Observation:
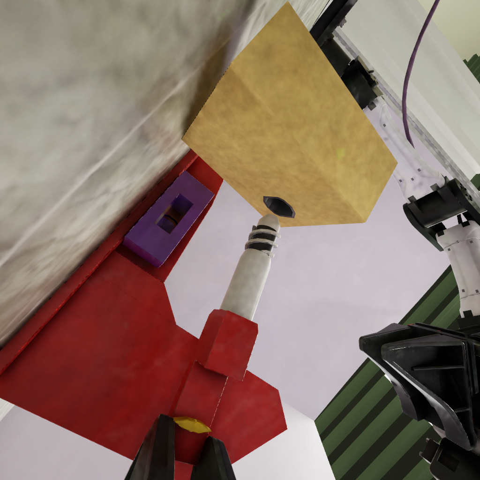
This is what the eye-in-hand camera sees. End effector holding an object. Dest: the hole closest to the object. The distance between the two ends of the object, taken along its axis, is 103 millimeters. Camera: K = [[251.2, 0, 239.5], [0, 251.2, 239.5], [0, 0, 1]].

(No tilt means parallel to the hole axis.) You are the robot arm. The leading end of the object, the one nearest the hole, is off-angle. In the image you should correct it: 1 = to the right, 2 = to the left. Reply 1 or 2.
1
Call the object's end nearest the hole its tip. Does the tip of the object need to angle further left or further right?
Further right
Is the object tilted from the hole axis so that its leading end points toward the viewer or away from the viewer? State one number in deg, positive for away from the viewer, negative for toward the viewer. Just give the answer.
7
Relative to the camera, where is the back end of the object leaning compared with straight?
Toward the camera
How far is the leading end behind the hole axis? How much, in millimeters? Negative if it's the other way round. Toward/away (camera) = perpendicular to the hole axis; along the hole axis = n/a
0.2
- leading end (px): (271, 217)
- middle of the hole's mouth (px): (278, 207)
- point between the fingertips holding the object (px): (164, 469)
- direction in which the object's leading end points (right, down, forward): [0.35, -0.86, 0.37]
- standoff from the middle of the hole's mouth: 6.5 mm
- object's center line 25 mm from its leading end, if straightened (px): (244, 258)
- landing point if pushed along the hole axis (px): (278, 207)
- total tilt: 14°
